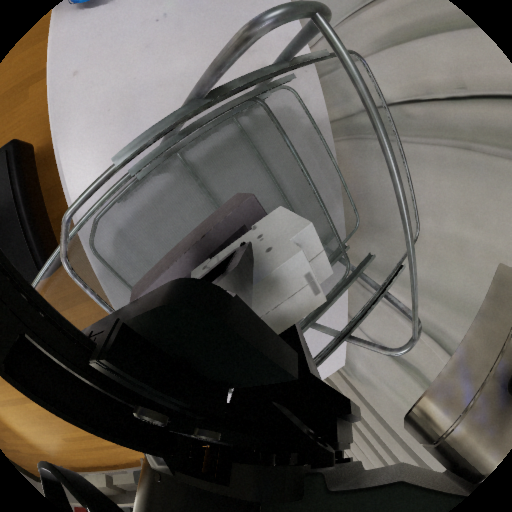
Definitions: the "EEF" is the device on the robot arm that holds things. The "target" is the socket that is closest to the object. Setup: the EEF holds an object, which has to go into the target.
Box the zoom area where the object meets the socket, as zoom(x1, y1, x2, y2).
zoom(100, 140, 360, 400)
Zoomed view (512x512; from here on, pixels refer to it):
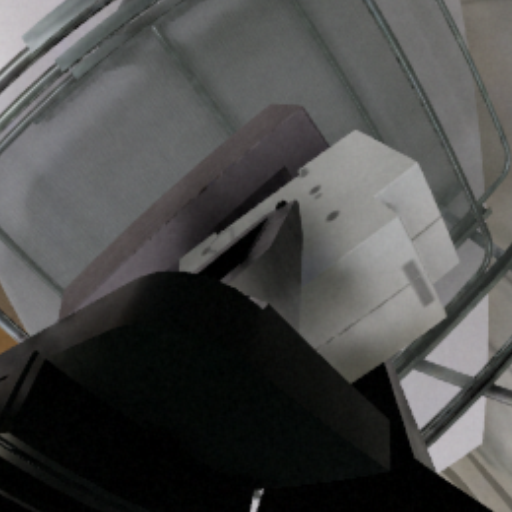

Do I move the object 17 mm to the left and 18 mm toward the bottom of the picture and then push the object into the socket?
Not yet. Swing the object's tail end 11° to the right and 8° toward the top of the picture, pivoting on its leading end. Then make that move, and slide it straight in.
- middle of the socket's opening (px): (233, 280)
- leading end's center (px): (291, 233)
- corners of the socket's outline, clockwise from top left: (115, 317), (284, 165), (342, 244), (191, 379)
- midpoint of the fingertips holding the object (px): (311, 254)
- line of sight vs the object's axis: 29°
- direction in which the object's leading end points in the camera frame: [-0.22, -0.44, 0.87]
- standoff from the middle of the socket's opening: 11 mm
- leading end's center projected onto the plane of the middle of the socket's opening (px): (279, 224)
